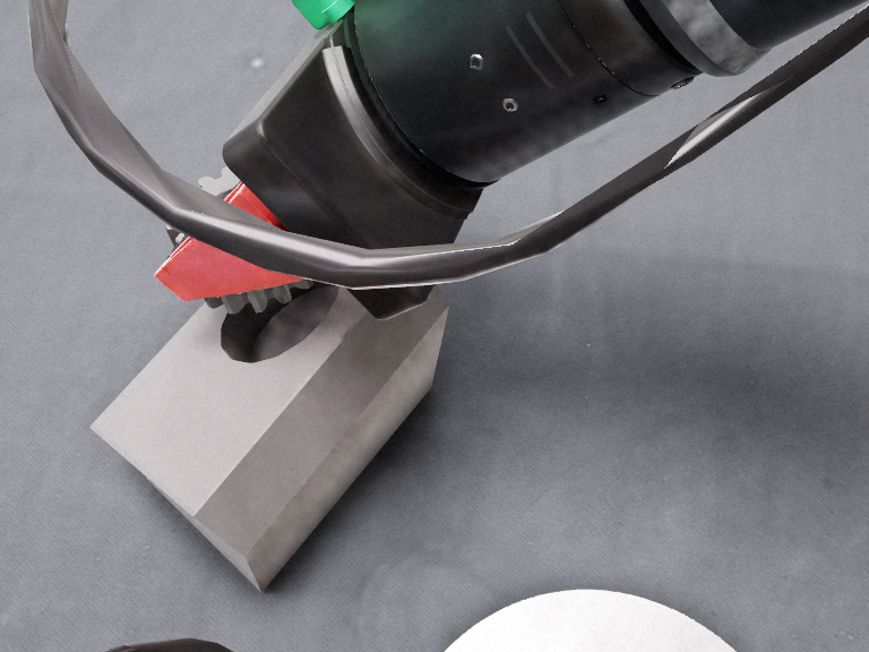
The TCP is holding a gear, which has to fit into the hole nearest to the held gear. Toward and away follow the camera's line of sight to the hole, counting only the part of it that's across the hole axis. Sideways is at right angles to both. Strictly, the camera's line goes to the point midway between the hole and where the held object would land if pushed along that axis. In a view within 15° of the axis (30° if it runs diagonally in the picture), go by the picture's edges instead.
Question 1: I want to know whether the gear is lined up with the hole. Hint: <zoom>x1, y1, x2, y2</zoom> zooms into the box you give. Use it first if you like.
<zoom>180, 180, 430, 430</zoom>
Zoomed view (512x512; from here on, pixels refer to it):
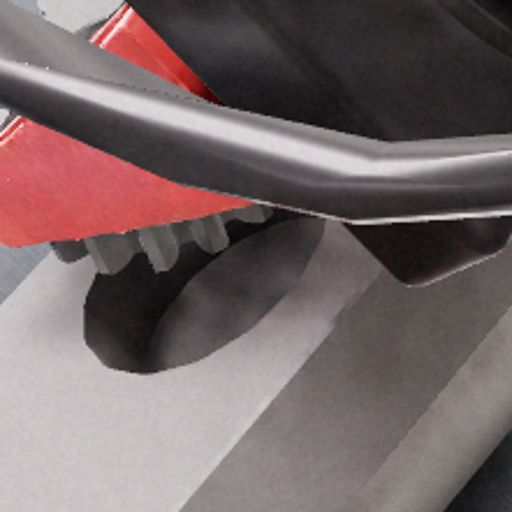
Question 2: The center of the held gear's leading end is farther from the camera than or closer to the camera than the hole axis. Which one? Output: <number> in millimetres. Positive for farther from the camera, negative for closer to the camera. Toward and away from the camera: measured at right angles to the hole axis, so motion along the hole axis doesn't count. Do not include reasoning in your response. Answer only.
11.0
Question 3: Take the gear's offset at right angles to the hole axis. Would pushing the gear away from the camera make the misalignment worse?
Yes
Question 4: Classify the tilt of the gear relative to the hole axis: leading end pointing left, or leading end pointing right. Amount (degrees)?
14° left
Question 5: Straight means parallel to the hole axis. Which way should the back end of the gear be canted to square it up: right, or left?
It should be canted left.
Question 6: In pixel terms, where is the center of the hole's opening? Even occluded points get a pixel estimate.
(203, 258)
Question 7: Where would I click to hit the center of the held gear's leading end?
(171, 180)
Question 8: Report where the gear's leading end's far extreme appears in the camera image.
(121, 119)
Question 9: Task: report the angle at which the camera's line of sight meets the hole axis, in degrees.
57
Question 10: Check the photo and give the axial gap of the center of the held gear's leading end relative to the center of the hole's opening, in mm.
7.1
